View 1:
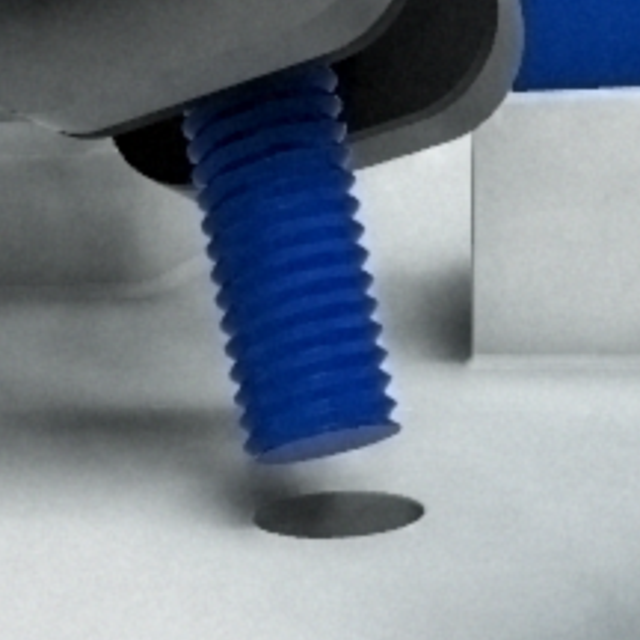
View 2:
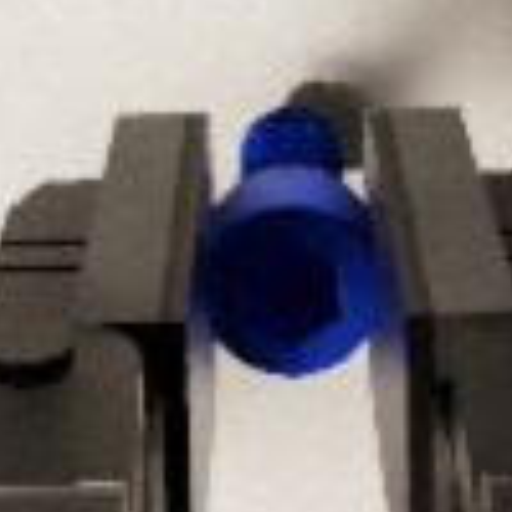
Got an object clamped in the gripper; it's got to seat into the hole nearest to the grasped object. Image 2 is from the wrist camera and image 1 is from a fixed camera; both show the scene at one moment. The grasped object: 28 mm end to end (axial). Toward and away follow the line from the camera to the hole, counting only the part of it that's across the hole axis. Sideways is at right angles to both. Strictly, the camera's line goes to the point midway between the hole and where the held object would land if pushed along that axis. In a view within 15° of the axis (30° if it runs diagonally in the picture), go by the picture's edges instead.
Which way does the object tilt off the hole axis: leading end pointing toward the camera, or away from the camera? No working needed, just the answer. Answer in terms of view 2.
Away
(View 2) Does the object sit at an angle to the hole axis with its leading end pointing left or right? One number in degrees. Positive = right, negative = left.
-10
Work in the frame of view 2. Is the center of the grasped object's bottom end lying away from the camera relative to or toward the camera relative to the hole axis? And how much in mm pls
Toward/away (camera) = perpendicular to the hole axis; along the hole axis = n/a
Away, 1 mm
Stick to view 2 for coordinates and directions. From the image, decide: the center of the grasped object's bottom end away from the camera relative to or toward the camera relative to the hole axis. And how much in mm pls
Away, 1 mm
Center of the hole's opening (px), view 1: (338, 512)
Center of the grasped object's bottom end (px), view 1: (323, 446)
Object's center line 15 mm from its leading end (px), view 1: (269, 156)
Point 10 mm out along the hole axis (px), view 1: (333, 320)
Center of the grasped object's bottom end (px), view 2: (290, 151)
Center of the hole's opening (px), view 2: (332, 126)
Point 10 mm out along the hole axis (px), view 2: (294, 198)
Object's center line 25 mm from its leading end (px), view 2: (291, 275)
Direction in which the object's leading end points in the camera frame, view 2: [0.01, -0.20, 0.98]
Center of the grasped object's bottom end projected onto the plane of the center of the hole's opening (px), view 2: (306, 123)
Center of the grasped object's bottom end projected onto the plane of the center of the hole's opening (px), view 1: (325, 524)
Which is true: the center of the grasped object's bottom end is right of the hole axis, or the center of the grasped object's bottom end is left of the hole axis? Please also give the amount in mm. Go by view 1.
Left, 1 mm
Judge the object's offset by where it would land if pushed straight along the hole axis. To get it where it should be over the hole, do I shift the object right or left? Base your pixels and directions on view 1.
right
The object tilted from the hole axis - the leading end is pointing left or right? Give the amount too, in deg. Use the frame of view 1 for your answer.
Right, 9 degrees
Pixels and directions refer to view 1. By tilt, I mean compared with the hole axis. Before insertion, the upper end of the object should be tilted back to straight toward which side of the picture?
Right
